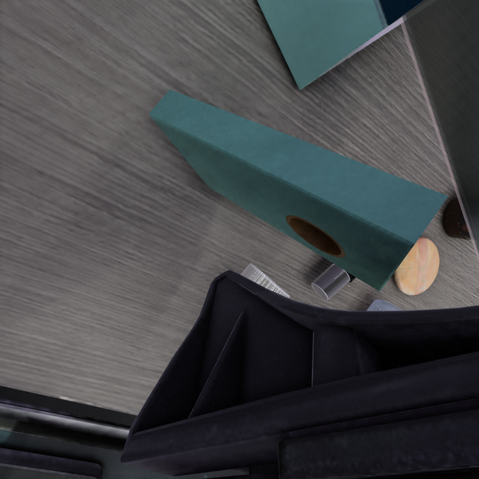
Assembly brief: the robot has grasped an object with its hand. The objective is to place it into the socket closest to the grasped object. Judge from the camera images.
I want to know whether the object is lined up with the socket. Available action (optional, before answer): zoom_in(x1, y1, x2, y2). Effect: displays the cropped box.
zoom_in(230, 180, 360, 310)
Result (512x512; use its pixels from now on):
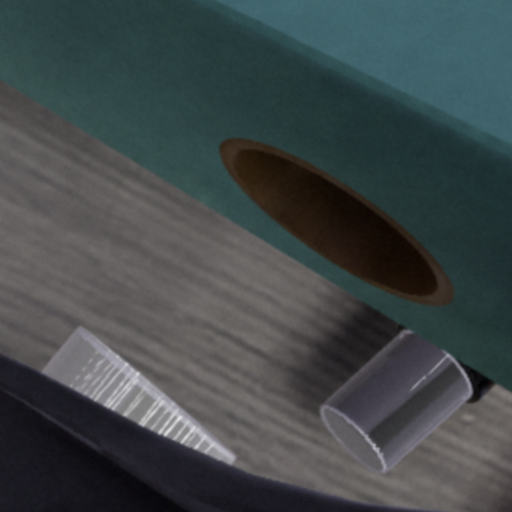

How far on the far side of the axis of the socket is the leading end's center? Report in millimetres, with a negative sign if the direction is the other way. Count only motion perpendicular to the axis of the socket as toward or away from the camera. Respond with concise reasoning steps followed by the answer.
Leading end at [157, 389], socket at [330, 223]
Gap along the axis ≈ 28.4 mm
Pushed straight in, it lands at [287, 215]
Its miss has a component of 18.1 px further from the camera
Scale that way ≈ 2.03 px/mm
Offset = 18.1 / 2.03 = 8.9 mm
So: 8.9

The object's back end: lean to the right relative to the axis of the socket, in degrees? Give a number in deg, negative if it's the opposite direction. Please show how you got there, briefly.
Leading end at [157, 389]
10 mm back along its center line: [107, 449]
If it were straight, that would be at [110, 452]
The difference has a component of 3.7 px to the left
At about 7.95 px/mm, that's 3.7 / 7.95 = 0.5 mm
Its back end leans asin(0.5 / 10) = 3° that way, so its leading end points to the right
So: -3

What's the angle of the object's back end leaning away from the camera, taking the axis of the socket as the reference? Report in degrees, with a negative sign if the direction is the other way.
3
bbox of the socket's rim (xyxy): [232, 148, 437, 295]
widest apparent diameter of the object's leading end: 205 px
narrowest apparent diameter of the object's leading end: 4 px
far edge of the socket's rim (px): [312, 245]
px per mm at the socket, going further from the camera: 2.2
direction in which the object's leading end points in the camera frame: [0.64, -0.77, 0.02]
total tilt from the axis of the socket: 4°
